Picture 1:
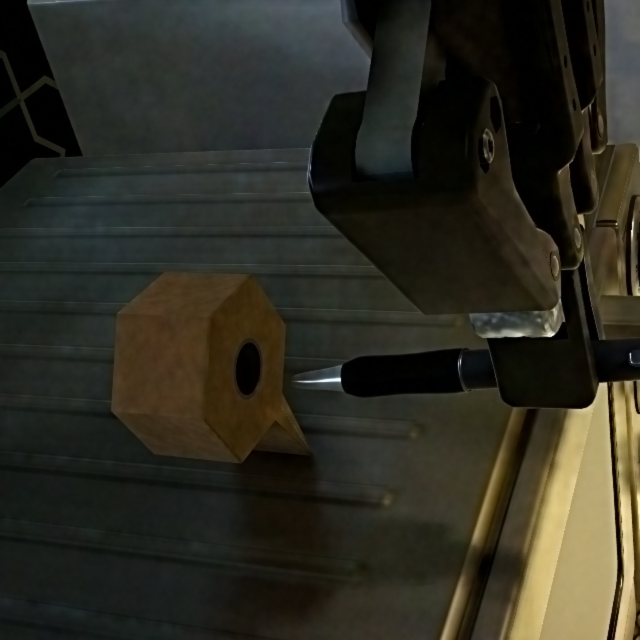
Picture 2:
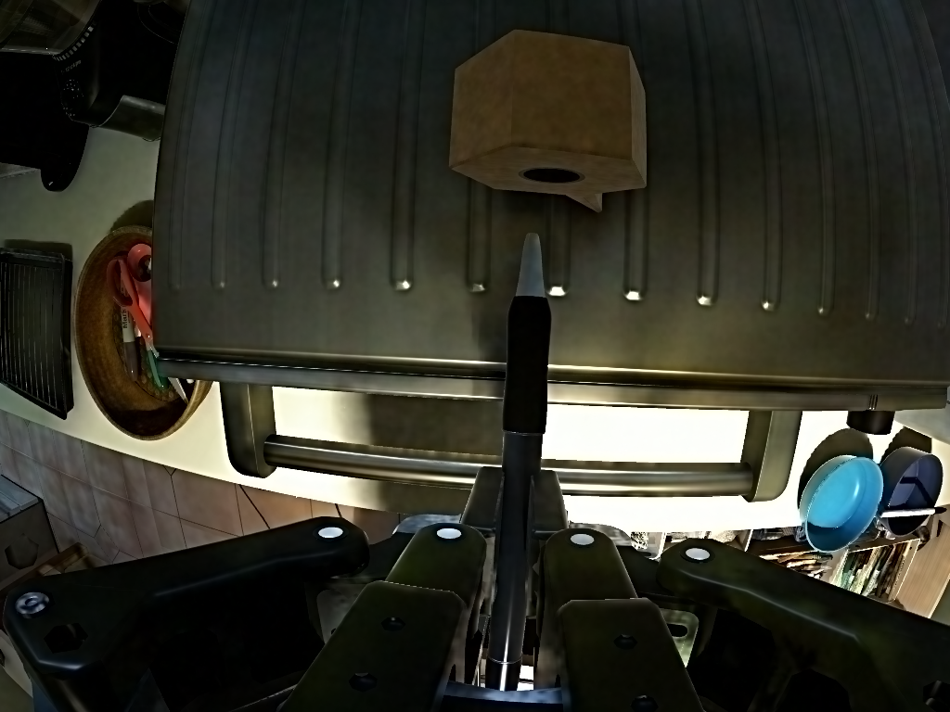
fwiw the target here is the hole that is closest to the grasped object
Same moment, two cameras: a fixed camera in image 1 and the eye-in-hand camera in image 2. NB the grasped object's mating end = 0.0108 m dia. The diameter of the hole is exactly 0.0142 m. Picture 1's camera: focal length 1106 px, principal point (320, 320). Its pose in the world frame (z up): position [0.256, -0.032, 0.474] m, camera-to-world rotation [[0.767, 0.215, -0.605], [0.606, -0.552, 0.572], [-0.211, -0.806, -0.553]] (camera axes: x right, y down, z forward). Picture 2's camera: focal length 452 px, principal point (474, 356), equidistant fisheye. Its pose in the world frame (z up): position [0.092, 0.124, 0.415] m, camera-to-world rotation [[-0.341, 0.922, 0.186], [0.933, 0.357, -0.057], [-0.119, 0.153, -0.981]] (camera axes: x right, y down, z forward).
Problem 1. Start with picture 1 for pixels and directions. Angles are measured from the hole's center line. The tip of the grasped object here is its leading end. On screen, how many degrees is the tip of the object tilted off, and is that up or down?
7°, down
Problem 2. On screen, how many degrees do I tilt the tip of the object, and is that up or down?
7°, up
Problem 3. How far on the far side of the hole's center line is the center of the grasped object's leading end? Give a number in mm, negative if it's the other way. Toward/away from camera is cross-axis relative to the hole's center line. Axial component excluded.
-3.3
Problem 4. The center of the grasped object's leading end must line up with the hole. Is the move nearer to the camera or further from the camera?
further
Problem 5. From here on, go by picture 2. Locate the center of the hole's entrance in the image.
(551, 175)
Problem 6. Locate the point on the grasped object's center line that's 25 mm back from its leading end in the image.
(528, 334)
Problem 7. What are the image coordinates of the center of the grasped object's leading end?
(532, 233)
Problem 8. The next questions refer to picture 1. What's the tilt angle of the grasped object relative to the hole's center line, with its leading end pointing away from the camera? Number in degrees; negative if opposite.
4
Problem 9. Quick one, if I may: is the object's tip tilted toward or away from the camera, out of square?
Away
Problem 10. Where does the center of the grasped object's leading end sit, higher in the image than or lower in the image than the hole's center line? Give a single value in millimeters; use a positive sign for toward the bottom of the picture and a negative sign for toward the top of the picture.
2.5
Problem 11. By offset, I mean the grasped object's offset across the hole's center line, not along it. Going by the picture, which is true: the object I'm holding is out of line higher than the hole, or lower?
lower
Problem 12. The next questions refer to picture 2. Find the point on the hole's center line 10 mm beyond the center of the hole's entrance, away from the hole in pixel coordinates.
(550, 214)
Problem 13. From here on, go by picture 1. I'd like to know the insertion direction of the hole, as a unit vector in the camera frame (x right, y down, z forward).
[-0.91, -0.04, 0.41]
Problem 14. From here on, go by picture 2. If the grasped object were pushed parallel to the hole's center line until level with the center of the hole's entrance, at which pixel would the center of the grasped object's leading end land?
(534, 174)
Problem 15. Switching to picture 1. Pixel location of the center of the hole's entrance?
(248, 368)
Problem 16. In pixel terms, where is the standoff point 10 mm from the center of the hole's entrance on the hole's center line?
(281, 371)
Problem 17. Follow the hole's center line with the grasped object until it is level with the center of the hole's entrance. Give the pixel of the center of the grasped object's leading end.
(241, 377)
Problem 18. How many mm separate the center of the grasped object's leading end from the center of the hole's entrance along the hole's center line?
15.2 mm
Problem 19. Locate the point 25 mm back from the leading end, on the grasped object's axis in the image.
(379, 375)
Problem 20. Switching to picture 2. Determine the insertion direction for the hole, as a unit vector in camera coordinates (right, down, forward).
[0.05, -0.99, -0.16]
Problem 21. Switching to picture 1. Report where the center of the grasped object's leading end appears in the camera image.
(293, 381)
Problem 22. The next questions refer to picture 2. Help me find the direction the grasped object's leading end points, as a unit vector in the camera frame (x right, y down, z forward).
[0.05, -1.00, -0.02]
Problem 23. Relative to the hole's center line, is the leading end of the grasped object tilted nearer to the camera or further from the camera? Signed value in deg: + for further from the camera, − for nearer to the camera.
8
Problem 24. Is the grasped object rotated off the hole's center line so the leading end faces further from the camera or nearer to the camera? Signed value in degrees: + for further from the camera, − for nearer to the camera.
8
